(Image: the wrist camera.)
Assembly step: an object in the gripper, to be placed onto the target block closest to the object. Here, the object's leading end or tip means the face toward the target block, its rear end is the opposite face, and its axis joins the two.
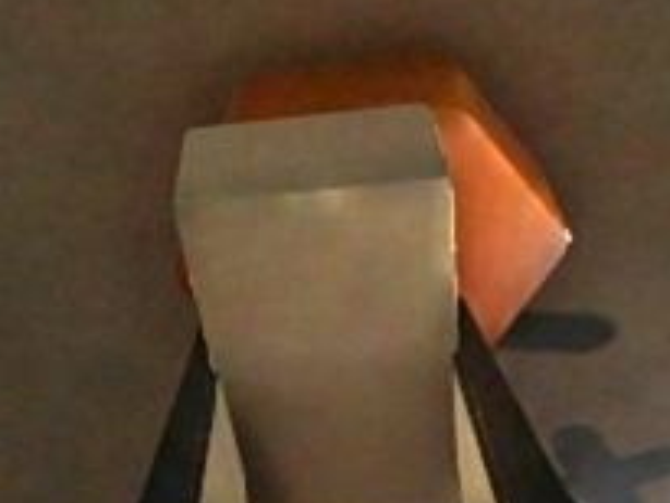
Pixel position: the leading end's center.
[330, 293]

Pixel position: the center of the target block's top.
[368, 262]

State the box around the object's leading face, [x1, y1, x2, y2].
[183, 97, 446, 441]

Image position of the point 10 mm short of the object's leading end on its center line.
[334, 352]

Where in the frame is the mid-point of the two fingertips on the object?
[344, 337]

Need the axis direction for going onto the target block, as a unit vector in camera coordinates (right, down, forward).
[0.02, -0.51, 0.86]

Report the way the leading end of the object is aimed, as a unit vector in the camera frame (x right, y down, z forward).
[0.02, -0.49, 0.87]

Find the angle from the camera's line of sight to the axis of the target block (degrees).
44

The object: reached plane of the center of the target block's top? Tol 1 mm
no

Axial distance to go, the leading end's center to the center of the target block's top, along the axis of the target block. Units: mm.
3.0 mm

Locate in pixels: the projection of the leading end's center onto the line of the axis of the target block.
[370, 278]

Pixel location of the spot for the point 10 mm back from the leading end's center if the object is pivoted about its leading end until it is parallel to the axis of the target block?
[334, 352]

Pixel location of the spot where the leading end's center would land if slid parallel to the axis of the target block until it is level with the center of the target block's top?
[329, 276]

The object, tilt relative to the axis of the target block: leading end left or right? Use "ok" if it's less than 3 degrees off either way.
ok

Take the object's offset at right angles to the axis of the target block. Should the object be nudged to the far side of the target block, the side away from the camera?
No
